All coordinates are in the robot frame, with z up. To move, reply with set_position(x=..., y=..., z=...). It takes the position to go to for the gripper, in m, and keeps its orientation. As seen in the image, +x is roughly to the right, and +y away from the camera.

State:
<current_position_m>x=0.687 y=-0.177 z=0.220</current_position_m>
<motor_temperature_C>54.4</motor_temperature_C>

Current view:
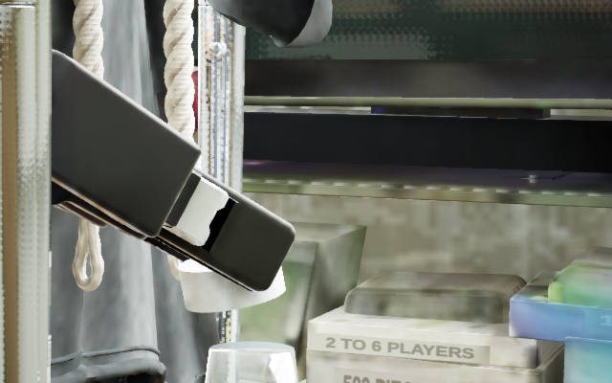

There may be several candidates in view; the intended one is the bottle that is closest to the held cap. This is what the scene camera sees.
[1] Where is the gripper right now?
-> x=0.687 y=-0.177 z=0.220
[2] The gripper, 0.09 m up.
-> set_position(x=0.687, y=-0.177, z=0.310)
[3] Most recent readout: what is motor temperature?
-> 54.4 C
